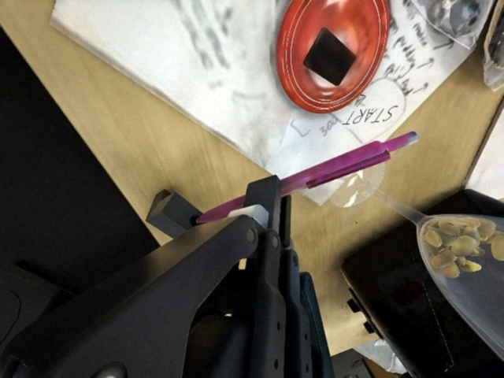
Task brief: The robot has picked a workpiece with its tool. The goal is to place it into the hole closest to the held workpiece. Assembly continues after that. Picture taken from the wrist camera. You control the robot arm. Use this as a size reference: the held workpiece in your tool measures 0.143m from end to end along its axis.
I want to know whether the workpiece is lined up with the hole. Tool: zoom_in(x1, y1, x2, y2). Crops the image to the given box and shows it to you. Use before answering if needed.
zoom_in(160, 190, 260, 290)
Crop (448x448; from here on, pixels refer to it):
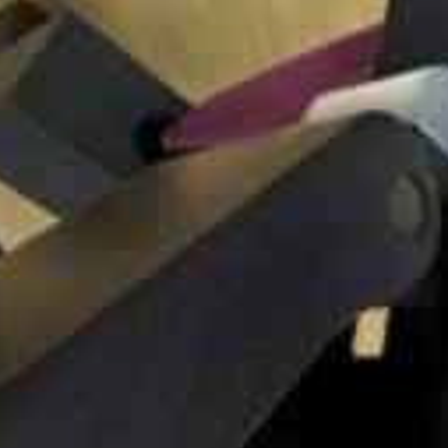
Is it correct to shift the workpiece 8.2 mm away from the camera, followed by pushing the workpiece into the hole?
Not yet. Tilt the workpiece's tail end 12.3° toward the camera, pivoting on its leading end. Then make that move, and slide it straight in.
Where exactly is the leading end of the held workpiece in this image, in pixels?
(166, 142)
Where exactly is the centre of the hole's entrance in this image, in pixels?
(163, 143)
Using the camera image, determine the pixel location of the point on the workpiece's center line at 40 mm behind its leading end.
(354, 69)
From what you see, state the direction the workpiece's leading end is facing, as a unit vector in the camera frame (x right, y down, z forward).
[-0.85, 0.35, 0.40]
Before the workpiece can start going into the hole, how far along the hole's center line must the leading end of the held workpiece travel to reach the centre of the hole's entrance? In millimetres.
12.6 mm
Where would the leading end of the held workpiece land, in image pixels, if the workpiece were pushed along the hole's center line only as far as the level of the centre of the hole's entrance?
(127, 157)
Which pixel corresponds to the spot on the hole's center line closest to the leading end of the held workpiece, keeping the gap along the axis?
(202, 127)
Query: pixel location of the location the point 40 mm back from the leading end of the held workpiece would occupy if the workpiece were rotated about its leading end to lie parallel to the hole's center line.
(323, 82)
